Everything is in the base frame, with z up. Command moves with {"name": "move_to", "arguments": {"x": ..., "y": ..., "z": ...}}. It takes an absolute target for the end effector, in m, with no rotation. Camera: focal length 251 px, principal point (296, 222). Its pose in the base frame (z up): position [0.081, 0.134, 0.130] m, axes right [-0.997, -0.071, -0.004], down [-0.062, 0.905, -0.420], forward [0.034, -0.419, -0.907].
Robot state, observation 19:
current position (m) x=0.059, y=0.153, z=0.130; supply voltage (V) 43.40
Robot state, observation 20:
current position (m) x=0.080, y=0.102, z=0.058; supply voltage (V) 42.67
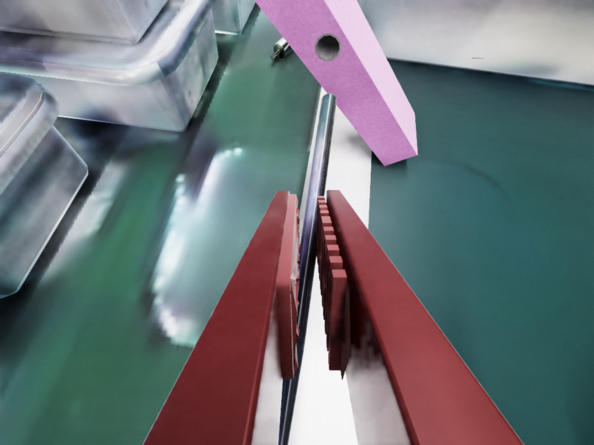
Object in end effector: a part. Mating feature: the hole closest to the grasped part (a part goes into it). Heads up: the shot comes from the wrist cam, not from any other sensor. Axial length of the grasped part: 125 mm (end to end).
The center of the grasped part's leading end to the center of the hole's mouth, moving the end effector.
{"name": "move_to", "arguments": {"x": 0.081, "y": 0.078, "z": 0.062}}

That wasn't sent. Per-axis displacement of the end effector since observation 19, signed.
x=0.021, y=-0.051, z=-0.072

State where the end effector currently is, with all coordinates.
x=0.080, y=0.102, z=0.058
